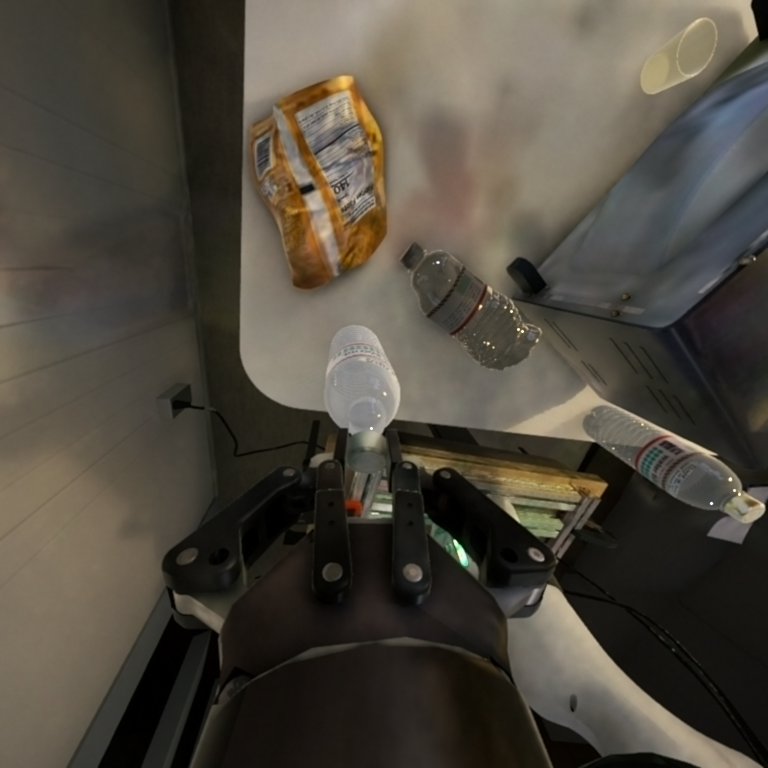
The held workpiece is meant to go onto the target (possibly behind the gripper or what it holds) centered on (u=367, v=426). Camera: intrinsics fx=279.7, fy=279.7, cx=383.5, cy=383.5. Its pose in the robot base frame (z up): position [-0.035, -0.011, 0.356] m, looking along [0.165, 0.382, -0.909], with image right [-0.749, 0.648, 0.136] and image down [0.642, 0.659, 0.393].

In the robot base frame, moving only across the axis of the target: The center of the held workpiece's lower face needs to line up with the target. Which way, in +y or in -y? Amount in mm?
-y, 7.2 mm

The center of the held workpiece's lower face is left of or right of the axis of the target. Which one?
left

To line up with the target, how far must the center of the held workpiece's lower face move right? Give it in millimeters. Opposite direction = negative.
1.4

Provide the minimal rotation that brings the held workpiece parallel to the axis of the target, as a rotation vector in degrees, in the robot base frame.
[7, -15, 0]

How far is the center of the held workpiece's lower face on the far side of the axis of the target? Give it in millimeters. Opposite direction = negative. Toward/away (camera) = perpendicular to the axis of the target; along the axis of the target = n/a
9.9

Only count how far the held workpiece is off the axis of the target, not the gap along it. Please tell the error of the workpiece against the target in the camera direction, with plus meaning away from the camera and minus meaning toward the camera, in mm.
+9.9 mm

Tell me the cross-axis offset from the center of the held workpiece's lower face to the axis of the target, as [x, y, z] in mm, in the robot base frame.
[-6.8, -7.2, 0.0]

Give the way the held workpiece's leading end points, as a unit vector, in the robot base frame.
[-0.25, -0.12, -0.96]

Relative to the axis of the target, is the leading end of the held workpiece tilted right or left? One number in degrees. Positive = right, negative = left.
8

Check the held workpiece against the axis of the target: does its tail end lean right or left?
left

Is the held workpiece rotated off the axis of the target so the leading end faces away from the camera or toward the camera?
toward

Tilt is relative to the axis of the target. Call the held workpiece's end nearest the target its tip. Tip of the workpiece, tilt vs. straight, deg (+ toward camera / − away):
14°
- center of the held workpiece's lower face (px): [367, 444]
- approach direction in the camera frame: [-0.14, -0.39, 0.91]
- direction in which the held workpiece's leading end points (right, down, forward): [-0.02, -0.62, 0.79]
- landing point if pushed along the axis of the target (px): [366, 438]
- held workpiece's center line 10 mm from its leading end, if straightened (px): [368, 454]
